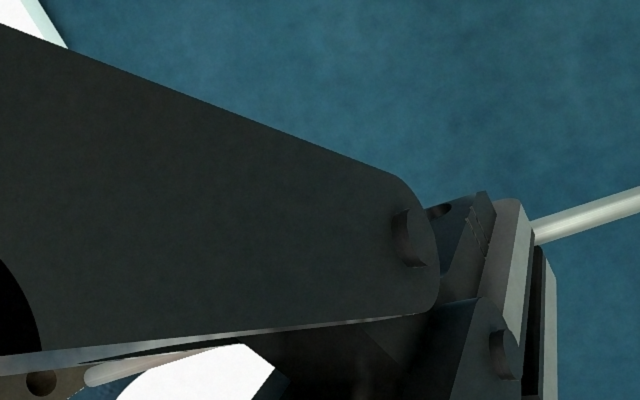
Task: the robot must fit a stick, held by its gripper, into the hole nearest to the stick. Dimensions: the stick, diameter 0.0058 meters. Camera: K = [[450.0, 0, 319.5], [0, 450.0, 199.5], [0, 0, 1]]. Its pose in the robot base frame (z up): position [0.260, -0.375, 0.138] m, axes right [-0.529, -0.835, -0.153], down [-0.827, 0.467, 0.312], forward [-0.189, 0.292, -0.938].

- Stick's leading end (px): [91, 377]
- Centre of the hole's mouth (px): [41, 380]
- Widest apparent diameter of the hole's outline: 32 px
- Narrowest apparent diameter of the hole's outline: 30 px
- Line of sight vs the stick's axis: 35°
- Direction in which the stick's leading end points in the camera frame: [-0.84, 0.37, 0.41]
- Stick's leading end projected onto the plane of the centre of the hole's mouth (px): [60, 393]
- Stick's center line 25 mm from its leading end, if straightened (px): [149, 347]

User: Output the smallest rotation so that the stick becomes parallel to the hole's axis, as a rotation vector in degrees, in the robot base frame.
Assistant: [8, 0, 4]

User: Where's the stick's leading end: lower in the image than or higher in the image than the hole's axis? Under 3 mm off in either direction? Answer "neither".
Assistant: Lower

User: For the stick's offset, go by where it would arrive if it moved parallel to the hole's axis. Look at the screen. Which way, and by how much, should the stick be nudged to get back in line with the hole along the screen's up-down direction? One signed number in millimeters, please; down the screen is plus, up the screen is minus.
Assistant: -6.3 mm

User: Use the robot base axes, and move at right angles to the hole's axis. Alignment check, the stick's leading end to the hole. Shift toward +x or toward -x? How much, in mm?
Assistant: +x, 7.2 mm

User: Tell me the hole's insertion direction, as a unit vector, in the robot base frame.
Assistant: [0.00, 1.00, 0.00]

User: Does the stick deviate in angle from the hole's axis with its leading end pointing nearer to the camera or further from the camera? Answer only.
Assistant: Further

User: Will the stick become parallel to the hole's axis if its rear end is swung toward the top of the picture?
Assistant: Yes

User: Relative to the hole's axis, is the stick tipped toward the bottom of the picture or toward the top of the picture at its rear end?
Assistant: Down

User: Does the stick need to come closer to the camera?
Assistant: Yes.

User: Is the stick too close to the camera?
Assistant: No.

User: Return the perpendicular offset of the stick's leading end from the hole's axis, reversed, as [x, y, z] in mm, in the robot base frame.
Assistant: [7.2, 0.0, 2.0]
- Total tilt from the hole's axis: 9°
